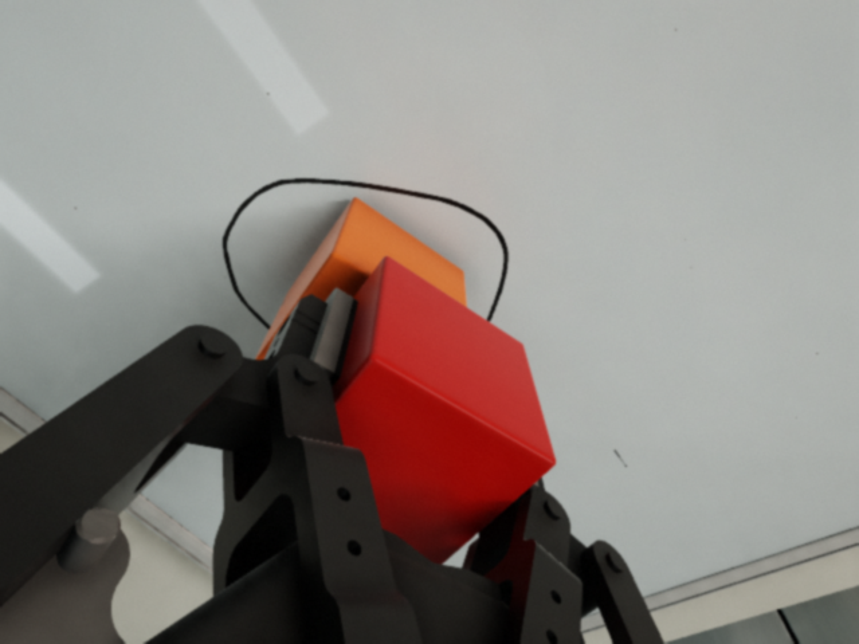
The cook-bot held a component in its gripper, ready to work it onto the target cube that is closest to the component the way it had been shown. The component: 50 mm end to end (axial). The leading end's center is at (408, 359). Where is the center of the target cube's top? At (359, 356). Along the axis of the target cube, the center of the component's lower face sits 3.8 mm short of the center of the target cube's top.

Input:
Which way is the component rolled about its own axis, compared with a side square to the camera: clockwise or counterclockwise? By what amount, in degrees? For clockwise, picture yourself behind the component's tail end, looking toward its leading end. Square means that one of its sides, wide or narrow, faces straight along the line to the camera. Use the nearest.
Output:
clockwise, 33.0°
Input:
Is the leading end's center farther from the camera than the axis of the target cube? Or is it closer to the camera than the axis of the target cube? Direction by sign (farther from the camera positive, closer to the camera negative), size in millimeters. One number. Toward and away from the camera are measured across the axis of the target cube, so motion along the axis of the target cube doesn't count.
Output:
-4
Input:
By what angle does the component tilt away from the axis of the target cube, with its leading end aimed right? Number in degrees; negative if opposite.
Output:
-1.2
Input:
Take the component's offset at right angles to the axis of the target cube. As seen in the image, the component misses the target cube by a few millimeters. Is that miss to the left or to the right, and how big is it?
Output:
To the right, 15 mm
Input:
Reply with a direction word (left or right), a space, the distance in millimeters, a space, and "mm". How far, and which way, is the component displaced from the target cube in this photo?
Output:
right 15 mm
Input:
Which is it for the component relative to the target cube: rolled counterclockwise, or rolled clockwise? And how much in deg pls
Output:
counterclockwise, 0.4°
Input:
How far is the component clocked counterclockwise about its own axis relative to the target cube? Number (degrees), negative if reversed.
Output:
+0.4
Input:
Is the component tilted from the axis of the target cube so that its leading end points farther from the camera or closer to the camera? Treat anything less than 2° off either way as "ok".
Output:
ok
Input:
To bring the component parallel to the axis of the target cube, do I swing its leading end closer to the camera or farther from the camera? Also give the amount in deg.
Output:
closer, 1.5°
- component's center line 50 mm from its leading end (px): (403, 482)
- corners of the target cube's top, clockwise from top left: (331, 253), (472, 343), (381, 439), (250, 368)
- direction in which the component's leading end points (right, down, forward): [-0.01, -0.50, 0.86]
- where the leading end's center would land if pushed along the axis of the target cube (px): (409, 352)
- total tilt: 1.9°
